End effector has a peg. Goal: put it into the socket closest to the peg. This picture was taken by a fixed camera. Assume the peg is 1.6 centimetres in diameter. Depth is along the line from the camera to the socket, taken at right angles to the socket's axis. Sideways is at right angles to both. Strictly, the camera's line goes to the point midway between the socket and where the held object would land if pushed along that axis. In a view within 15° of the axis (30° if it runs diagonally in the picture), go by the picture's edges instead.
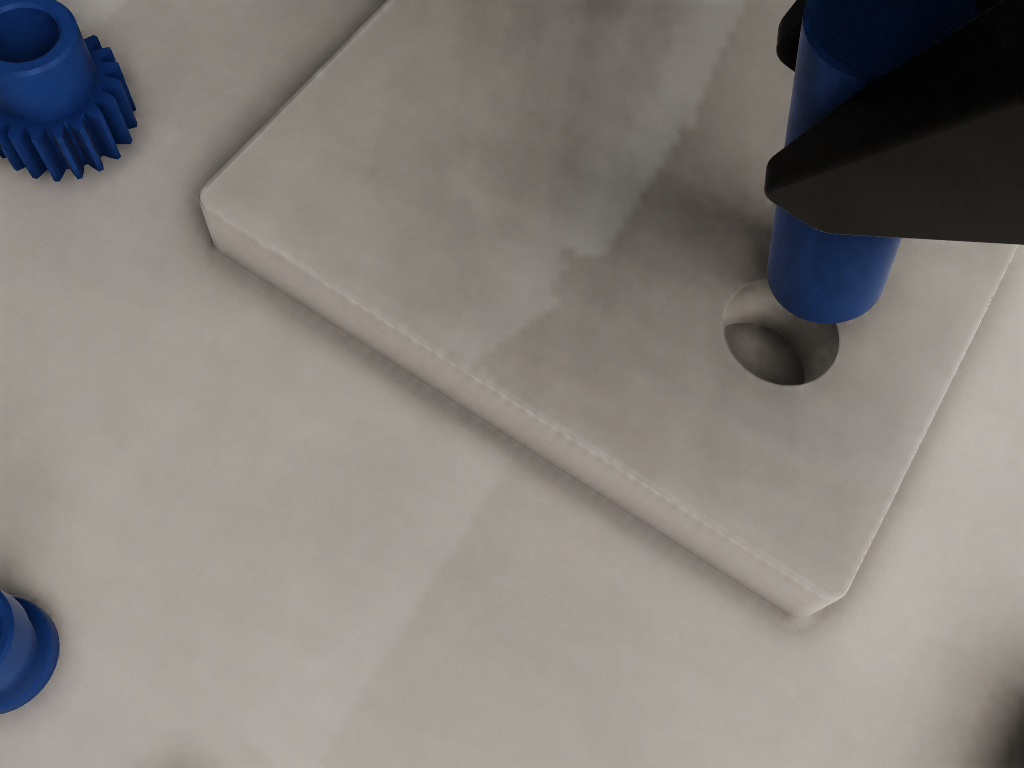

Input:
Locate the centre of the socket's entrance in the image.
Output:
(781, 330)

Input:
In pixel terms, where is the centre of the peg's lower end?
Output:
(825, 274)

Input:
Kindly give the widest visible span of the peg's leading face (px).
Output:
119 px

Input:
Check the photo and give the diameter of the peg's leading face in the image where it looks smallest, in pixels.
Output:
98 px

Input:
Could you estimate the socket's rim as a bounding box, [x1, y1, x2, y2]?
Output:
[723, 280, 838, 384]

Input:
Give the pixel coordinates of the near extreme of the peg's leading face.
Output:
(795, 317)

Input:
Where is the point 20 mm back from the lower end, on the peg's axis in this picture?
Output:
(845, 191)

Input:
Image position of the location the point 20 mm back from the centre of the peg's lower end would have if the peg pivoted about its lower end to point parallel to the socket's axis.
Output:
(887, 191)

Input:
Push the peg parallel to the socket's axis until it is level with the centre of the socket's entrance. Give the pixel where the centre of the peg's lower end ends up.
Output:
(809, 296)

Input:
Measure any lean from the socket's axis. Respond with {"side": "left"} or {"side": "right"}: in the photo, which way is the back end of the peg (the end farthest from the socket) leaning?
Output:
{"side": "left"}

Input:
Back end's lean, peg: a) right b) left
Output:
b

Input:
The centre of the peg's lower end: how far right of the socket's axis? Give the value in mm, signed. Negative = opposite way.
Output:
0.3

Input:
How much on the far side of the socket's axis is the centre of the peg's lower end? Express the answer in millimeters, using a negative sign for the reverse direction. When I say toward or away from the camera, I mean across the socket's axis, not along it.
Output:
7.5

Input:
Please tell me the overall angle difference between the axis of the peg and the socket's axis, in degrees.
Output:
14 degrees
